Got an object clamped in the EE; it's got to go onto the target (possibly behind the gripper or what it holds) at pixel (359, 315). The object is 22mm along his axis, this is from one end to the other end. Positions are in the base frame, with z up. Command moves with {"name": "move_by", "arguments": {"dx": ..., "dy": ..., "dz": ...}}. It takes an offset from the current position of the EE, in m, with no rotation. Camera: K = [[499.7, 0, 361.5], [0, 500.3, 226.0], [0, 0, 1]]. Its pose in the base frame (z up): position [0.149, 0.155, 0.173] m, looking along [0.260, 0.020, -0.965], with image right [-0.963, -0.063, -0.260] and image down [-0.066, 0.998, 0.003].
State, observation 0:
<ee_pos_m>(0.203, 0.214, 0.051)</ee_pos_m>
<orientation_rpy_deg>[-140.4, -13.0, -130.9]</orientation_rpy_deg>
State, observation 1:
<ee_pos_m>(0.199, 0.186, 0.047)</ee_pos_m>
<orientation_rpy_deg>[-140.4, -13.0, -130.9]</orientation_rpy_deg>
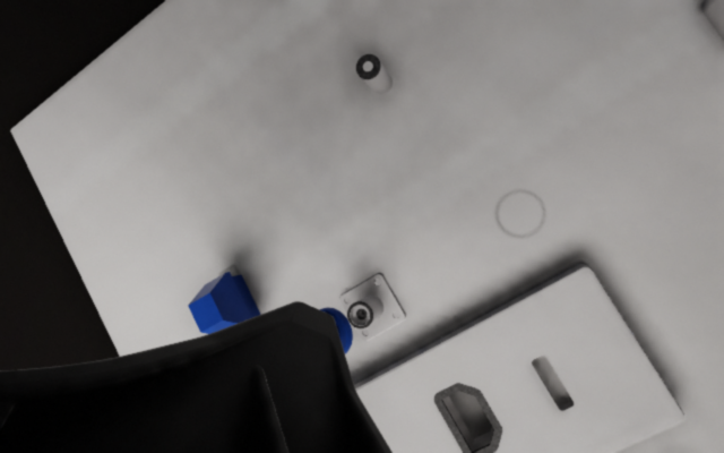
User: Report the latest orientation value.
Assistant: [-140.4, -13.0, -130.9]
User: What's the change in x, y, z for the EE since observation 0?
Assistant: (-0.004, -0.028, -0.004)
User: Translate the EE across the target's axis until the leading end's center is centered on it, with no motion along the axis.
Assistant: {"name": "move_by", "arguments": {"dx": -0.004, "dy": -0.003, "dz": 0.000}}
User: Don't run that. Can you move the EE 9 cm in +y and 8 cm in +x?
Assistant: {"name": "move_by", "arguments": {"dx": 0.080, "dy": 0.090, "dz": 0.000}}
